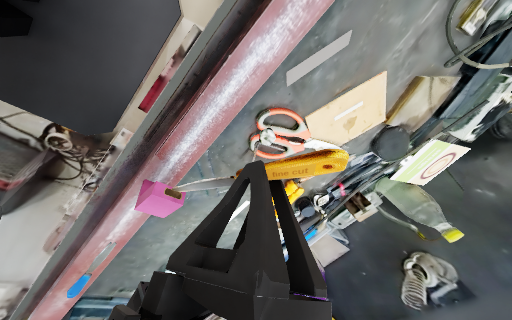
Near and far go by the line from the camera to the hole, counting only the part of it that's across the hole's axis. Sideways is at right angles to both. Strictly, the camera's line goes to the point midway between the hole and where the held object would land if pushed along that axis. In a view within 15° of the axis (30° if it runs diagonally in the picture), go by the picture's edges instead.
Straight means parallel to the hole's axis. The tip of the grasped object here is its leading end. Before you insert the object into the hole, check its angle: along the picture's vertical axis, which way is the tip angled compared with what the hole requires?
Up

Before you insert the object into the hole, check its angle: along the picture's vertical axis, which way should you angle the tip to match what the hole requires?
Down

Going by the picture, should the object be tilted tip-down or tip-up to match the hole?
tip-down

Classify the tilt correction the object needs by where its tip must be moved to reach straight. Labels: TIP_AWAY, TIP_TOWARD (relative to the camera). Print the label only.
TIP_TOWARD

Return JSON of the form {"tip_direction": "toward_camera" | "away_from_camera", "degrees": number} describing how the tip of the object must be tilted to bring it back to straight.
{"tip_direction": "toward_camera", "degrees": 10}

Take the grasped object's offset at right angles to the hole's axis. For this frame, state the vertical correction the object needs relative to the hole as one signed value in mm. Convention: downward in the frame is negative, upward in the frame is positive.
-3.1 mm
